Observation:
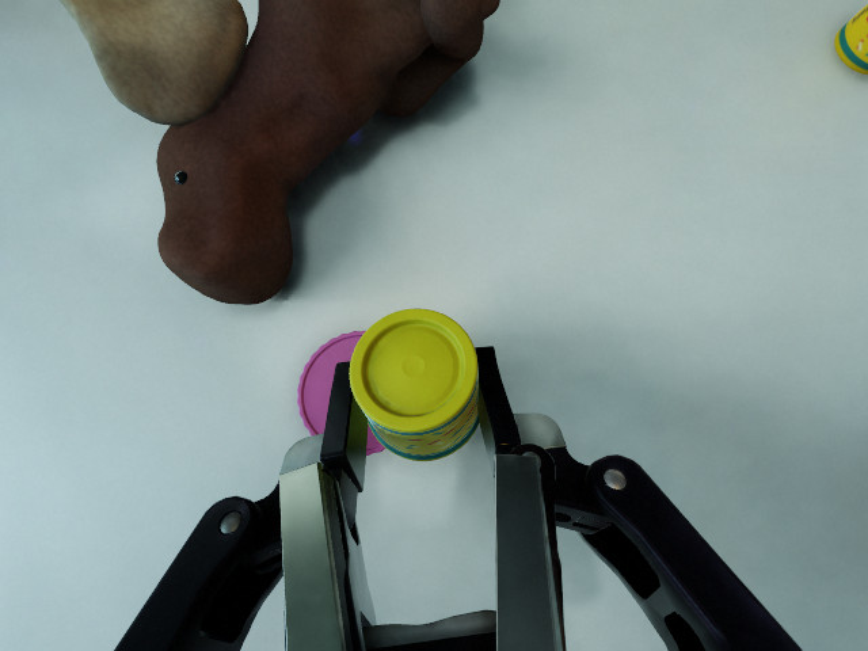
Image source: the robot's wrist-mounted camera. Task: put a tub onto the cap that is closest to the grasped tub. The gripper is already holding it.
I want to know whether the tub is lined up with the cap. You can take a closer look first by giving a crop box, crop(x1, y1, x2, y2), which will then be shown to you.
crop(160, 201, 610, 651)
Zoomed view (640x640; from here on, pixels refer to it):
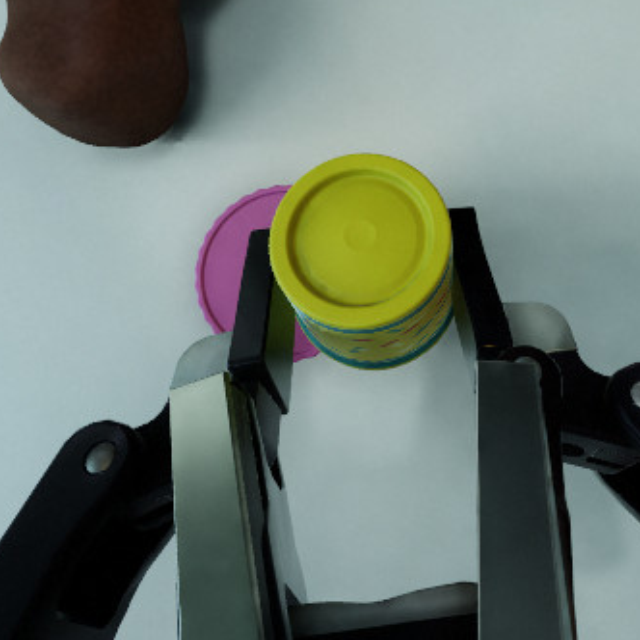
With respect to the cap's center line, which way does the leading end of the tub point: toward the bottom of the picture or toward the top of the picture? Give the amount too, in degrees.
down, 14°
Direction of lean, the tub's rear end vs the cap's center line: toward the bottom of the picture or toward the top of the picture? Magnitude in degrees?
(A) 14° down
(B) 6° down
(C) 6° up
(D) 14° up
D
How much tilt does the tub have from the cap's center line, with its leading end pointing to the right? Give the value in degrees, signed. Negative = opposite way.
7
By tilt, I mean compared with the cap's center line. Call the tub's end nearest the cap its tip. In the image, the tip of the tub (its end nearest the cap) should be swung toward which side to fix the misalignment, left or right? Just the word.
left
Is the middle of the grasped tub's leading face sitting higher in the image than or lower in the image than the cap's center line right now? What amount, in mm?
lower, 3.4 mm
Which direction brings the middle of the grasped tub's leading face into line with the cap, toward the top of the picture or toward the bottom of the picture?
up
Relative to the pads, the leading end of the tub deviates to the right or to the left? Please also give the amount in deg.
0°
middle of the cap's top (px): (285, 271)
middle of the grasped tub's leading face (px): (376, 283)
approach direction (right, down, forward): [-0.07, 0.17, 0.98]
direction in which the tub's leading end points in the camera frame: [0.05, 0.40, 0.91]
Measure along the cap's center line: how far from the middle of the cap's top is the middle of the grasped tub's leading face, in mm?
Hard to tell when looking along the axis: about 7 to 24 mm. A look from the side would settle it.
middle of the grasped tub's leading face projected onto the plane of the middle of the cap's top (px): (375, 282)
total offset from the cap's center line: 27.1 mm
